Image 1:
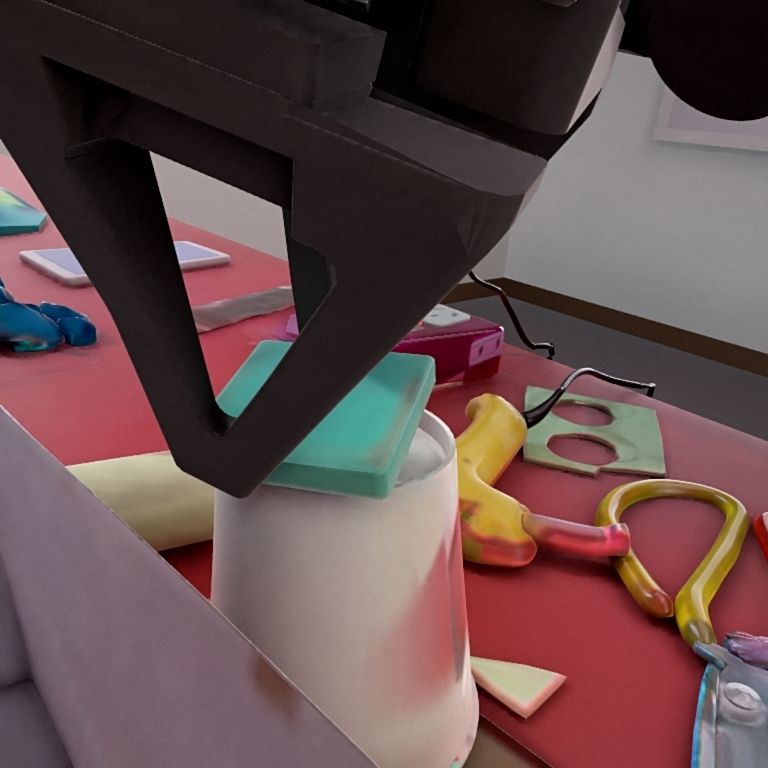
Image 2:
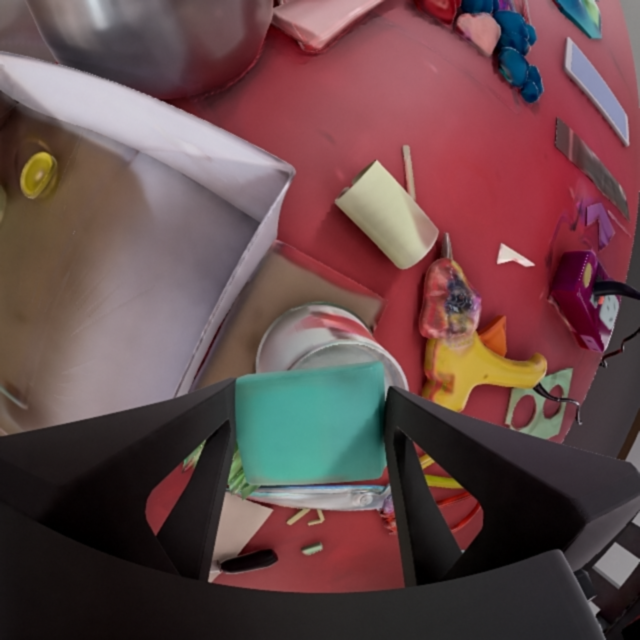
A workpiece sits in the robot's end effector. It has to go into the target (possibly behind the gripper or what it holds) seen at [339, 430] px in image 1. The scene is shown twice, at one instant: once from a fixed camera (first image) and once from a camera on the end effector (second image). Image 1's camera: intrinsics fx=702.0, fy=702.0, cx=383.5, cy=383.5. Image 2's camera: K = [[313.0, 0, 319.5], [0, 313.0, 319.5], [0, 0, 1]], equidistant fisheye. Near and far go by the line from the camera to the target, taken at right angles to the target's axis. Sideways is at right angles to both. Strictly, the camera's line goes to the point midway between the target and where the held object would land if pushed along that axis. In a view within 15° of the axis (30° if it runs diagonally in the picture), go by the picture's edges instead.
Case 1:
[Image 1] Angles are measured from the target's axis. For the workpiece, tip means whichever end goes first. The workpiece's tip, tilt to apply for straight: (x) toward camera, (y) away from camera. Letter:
x

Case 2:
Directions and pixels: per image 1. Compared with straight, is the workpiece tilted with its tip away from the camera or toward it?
It's tilted with its tip away from the camera.

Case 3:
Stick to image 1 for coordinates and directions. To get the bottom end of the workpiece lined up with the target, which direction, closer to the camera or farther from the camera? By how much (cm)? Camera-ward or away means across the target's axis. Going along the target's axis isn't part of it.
Farther, 1.05 cm

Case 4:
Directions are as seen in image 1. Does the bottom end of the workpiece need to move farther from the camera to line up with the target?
Yes

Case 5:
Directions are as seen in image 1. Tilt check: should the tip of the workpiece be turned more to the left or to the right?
left

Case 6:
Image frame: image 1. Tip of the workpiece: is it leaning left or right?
Right.

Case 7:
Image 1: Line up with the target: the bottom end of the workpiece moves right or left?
Right
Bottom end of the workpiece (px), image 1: (325, 422)
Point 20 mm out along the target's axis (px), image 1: (344, 347)
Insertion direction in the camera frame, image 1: [-0.08, 0.92, 0.37]
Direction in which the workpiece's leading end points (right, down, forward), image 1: [-0.02, 0.86, 0.51]
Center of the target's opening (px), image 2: (343, 413)
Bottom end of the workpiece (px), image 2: (317, 425)
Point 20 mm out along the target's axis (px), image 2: (360, 438)
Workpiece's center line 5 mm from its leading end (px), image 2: (318, 431)
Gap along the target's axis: 0.68 cm
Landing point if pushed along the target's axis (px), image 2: (314, 416)
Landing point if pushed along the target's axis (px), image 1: (324, 451)
